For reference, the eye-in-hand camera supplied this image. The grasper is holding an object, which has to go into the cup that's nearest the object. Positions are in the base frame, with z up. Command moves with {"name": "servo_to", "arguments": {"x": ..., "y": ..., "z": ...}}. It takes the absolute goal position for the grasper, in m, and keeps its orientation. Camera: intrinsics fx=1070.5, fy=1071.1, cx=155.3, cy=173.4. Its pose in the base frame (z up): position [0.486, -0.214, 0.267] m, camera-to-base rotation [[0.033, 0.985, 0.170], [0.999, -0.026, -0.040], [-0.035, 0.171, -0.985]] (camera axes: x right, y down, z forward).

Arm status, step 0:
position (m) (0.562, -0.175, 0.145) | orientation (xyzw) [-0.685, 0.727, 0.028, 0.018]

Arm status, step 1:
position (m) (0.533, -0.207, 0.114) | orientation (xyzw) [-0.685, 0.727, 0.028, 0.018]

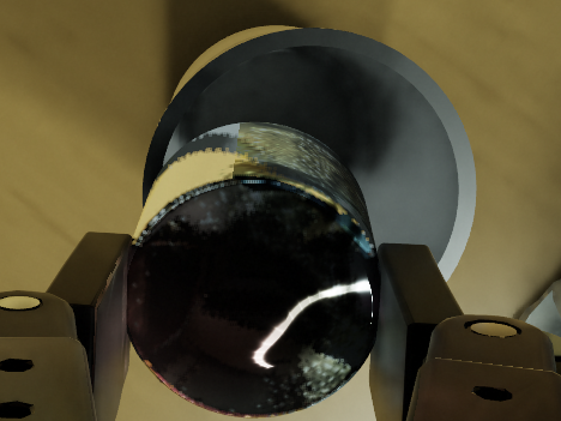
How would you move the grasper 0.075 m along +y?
{"name": "servo_to", "arguments": {"x": 0.533, "y": -0.132, "z": 0.114}}
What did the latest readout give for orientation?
[-0.685, 0.727, 0.028, 0.018]
